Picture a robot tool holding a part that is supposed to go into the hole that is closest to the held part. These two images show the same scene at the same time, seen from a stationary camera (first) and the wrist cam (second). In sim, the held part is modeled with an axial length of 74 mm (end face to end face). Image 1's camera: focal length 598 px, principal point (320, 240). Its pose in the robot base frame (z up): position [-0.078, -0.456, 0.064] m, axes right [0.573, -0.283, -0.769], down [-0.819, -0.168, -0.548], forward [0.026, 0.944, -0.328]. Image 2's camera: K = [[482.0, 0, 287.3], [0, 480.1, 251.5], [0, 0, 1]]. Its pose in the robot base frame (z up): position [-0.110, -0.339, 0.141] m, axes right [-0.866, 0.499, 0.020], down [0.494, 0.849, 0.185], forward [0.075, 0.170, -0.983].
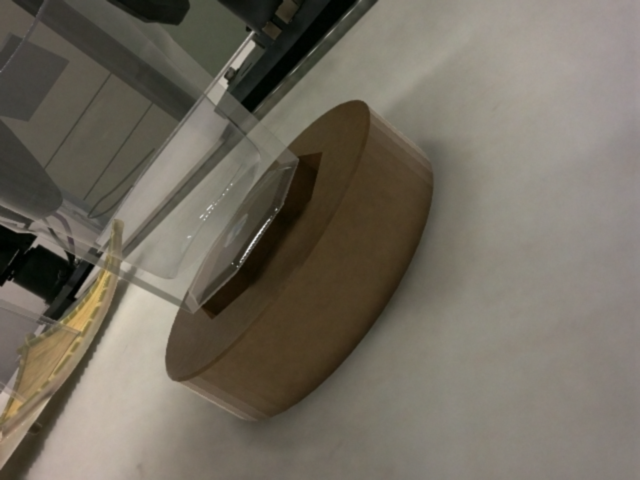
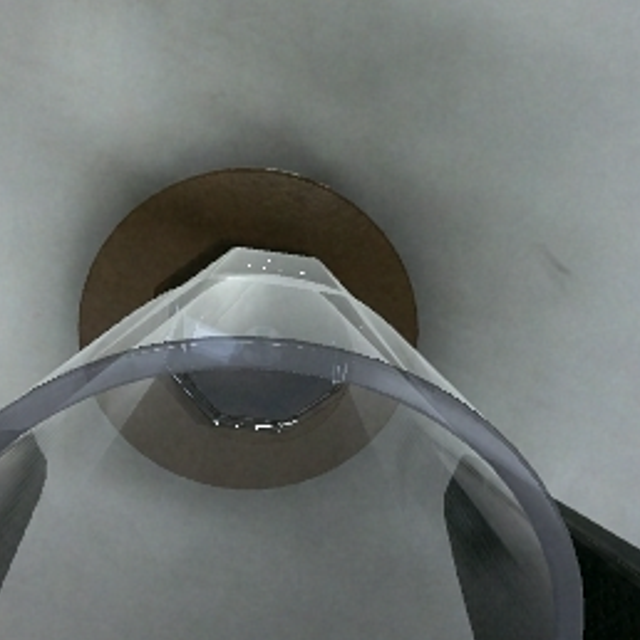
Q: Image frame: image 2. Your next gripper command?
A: Move the part 3 mm to the left and 1 mm further from the camera. Then push it straight in.

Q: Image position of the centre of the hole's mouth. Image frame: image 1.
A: (258, 231)

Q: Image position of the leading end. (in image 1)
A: (240, 233)

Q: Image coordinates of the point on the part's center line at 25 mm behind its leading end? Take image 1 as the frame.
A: (158, 176)

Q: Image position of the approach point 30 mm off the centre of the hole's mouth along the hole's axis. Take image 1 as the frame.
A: (159, 163)

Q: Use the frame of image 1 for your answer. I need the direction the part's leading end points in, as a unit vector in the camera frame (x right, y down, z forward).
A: [0.77, 0.56, 0.30]

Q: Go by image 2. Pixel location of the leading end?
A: (262, 343)

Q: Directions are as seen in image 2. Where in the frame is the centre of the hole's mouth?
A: (249, 340)

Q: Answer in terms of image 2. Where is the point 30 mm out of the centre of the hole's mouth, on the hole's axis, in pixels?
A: (240, 398)

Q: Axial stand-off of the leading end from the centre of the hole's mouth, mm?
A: 3 mm

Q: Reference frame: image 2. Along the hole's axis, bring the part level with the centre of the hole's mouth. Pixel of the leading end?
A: (263, 338)

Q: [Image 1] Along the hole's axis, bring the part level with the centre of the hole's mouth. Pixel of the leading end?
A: (250, 240)
